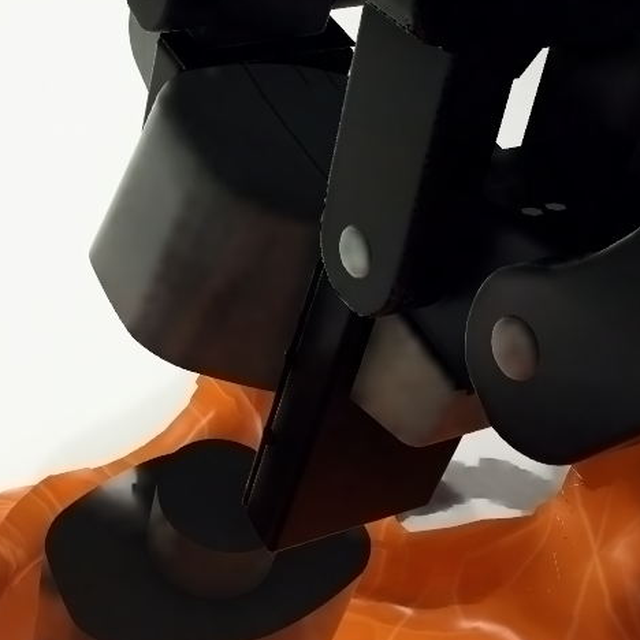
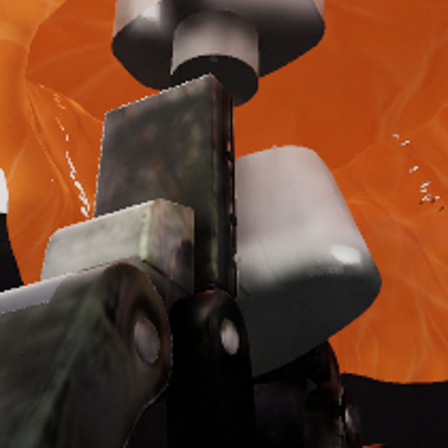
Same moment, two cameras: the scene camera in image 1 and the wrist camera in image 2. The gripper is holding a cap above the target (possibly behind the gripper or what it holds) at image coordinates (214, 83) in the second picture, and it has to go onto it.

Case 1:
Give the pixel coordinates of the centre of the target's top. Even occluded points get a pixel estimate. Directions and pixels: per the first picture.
[224, 493]

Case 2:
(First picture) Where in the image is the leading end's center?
[280, 302]

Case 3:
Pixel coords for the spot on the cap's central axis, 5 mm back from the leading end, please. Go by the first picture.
[300, 268]

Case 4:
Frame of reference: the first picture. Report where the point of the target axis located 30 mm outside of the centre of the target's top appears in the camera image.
[269, 341]

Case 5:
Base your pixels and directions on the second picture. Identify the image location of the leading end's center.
[212, 229]

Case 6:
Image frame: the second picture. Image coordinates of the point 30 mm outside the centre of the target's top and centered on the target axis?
[211, 215]

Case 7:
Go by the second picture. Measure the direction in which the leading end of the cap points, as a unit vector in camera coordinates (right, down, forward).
[-0.23, -0.70, 0.67]

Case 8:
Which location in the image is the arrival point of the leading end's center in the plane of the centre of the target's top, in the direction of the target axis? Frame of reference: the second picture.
[216, 76]

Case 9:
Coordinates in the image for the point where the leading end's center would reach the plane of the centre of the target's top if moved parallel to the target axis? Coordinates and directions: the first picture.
[228, 479]

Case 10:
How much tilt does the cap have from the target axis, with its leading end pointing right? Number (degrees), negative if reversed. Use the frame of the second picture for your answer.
-14

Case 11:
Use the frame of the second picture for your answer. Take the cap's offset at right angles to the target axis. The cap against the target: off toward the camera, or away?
toward the camera

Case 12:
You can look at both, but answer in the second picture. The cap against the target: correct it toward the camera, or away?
away

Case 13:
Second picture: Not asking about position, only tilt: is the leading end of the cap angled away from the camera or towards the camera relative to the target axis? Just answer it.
Away

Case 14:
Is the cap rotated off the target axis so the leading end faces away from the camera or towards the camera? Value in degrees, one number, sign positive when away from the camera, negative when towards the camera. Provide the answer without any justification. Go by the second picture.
11

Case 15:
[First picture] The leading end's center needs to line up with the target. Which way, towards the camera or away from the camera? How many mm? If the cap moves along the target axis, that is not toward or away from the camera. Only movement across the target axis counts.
2.4 mm towards
